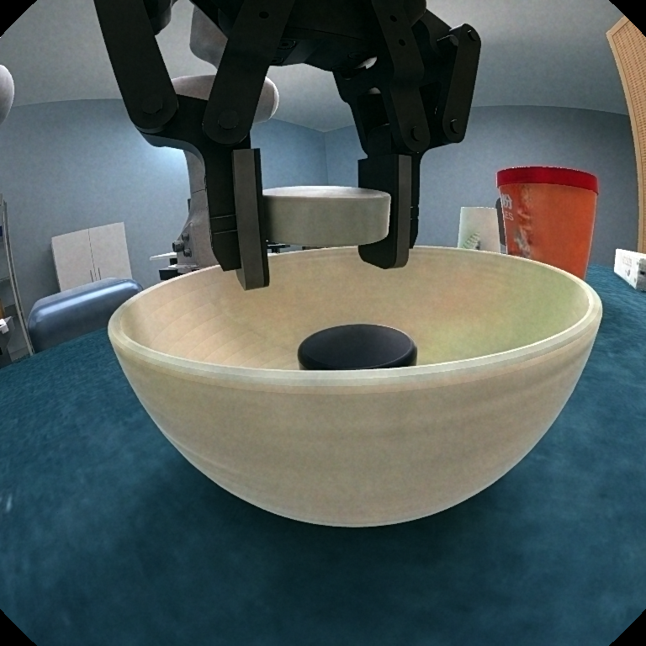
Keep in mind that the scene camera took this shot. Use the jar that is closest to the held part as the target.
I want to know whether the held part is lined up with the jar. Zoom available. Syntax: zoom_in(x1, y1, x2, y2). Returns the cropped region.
zoom_in(200, 120, 490, 410)
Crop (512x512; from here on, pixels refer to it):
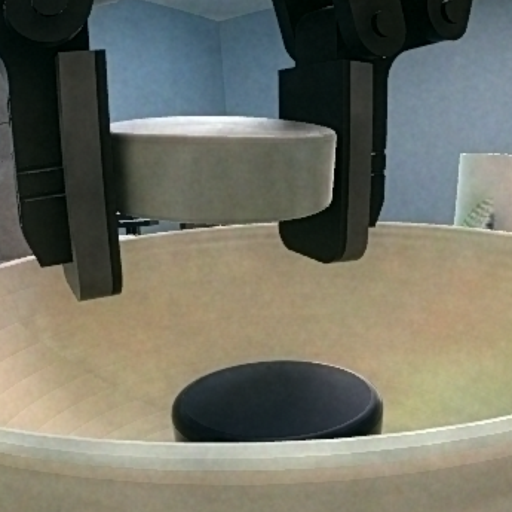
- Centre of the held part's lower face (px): (214, 194)
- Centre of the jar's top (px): (276, 392)
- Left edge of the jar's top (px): (171, 398)
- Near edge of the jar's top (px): (285, 443)
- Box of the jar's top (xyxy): [173, 357, 381, 443]
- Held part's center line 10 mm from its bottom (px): (215, 137)
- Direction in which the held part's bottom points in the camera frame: [-0.01, 0.86, 0.50]
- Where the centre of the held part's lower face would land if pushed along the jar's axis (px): (227, 364)
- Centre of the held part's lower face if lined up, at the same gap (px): (266, 193)
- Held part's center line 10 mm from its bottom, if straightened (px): (210, 137)
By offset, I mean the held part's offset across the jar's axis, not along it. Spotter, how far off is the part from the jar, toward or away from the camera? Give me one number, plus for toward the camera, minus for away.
-14.5 mm
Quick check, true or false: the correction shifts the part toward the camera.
True
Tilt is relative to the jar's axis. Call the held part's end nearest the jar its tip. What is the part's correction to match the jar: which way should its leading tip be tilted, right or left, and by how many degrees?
Right, 5 degrees
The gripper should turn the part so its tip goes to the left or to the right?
So the tip goes to the right.
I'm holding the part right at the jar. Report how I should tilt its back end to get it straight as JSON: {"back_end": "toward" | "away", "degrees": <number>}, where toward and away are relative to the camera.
{"back_end": "away", "degrees": 11}
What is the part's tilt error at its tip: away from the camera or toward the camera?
The tip is off by 11° away from the camera.
